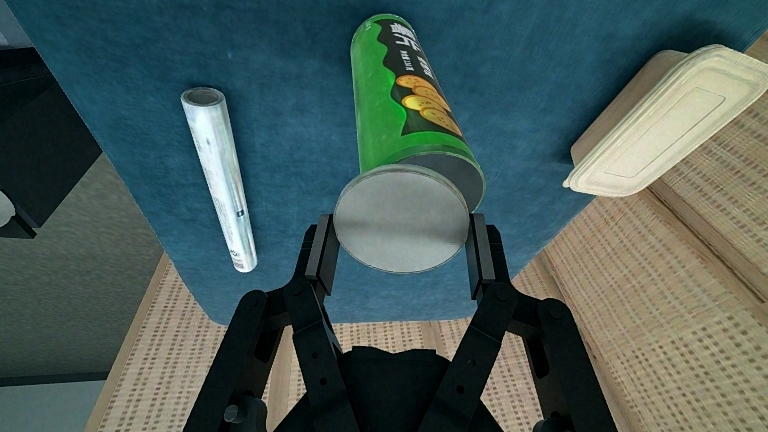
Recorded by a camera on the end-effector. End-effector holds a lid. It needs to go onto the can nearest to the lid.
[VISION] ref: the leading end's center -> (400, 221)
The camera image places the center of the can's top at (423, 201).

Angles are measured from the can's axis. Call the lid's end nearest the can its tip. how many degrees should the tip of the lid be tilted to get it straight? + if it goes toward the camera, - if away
+12.5°

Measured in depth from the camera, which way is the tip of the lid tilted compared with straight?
Away from the camera

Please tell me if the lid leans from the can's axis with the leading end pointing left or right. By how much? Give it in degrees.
8.4 degrees right

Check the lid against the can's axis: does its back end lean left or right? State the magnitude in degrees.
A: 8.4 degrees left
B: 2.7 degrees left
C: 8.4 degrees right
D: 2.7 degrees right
A
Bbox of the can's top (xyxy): [361, 151, 485, 238]
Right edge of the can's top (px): (486, 187)
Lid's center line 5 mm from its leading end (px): (400, 227)
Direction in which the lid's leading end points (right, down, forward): [0.08, -0.63, 0.77]
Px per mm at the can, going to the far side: 1.2
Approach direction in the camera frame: [-0.11, -0.76, 0.64]
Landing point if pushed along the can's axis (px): (398, 208)
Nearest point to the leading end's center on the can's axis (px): (427, 214)
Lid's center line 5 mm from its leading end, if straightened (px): (401, 228)
